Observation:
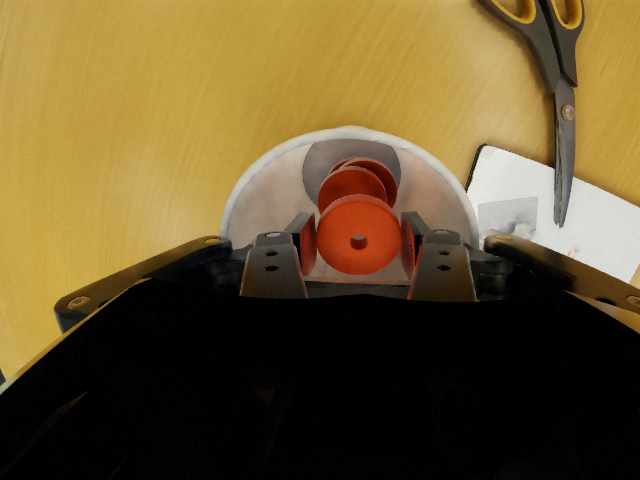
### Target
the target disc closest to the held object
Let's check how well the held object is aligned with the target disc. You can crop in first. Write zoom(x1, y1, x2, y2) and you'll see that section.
zoom(300, 130, 460, 290)
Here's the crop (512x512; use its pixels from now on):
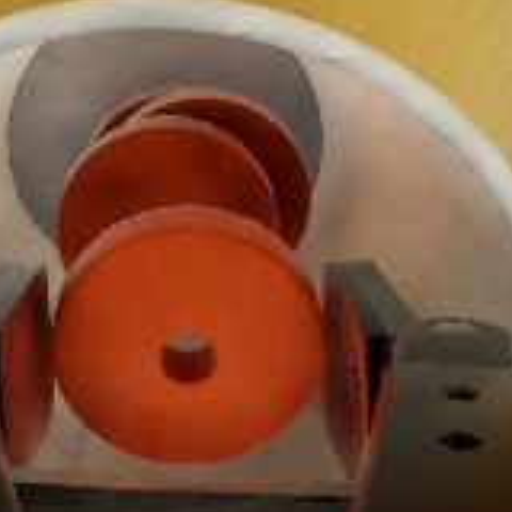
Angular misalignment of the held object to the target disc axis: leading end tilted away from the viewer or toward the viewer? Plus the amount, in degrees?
toward, 3 deg
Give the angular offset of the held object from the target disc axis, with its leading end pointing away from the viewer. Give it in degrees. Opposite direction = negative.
-3
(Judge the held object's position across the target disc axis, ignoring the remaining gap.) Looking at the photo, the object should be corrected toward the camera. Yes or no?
Yes
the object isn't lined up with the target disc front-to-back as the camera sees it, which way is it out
back, away from the camera
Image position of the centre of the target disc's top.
(168, 238)
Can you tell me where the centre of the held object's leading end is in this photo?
(187, 323)
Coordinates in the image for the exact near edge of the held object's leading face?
(189, 202)
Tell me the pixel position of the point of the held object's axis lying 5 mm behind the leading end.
(187, 341)
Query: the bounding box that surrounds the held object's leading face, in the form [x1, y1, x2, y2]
[56, 202, 318, 431]
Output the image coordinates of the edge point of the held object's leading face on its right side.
(318, 325)
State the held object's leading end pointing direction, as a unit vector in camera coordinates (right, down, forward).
[0.09, -0.52, 0.85]
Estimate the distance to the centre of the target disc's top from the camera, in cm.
17.5 cm
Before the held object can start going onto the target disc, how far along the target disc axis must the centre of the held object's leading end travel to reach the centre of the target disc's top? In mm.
28 mm
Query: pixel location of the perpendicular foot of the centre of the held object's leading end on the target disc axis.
(165, 311)
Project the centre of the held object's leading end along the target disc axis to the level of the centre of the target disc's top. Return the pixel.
(186, 249)
